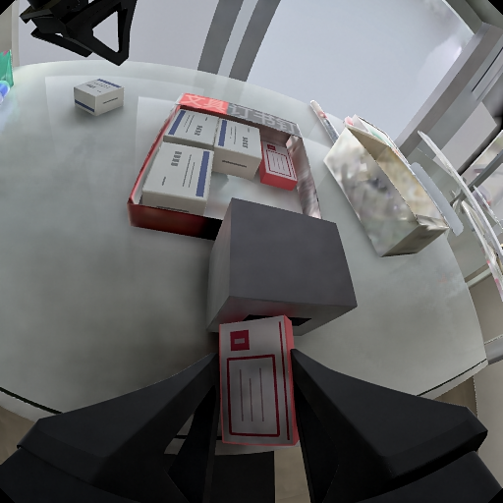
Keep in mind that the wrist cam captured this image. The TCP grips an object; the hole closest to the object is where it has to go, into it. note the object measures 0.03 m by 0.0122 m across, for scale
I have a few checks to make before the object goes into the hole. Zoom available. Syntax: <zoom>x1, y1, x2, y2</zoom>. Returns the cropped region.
<zoom>140, 270, 340, 470</zoom>
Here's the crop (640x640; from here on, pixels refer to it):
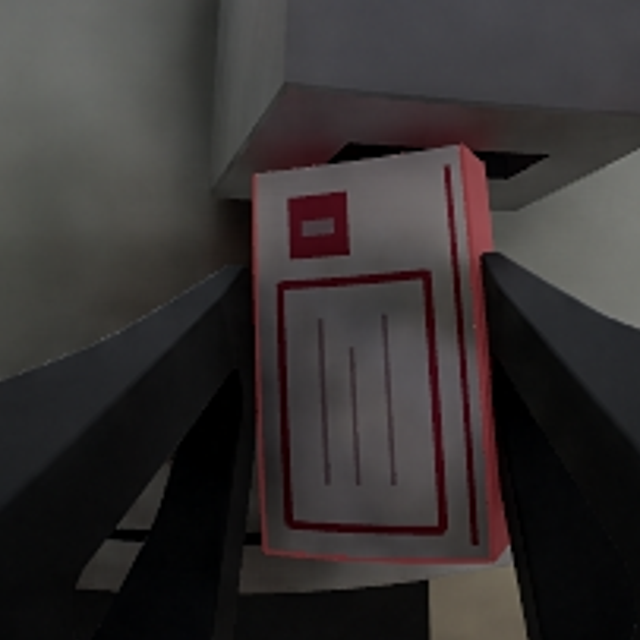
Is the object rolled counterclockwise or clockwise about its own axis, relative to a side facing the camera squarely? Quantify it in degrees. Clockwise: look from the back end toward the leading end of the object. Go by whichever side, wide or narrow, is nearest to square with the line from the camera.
20.2° counterclockwise
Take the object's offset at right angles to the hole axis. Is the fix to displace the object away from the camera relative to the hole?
Yes
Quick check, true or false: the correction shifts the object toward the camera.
False
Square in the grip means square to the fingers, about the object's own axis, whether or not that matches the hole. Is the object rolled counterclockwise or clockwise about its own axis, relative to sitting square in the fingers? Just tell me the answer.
Counterclockwise
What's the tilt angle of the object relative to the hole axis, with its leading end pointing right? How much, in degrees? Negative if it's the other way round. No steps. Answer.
-0.9
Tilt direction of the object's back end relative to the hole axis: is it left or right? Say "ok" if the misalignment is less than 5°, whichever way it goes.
ok
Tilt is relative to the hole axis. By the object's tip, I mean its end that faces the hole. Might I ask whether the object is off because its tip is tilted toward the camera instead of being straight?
Yes
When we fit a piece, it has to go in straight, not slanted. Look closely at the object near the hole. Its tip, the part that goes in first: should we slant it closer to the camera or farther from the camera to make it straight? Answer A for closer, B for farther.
B
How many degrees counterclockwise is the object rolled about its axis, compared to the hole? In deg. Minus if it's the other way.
+41.1
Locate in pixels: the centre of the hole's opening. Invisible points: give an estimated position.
(436, 163)
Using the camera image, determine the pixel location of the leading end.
(368, 169)
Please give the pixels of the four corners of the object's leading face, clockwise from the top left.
(252, 173), (463, 143), (484, 162), (290, 189)
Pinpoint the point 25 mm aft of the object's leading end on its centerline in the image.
(378, 349)
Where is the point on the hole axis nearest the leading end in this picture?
(437, 173)
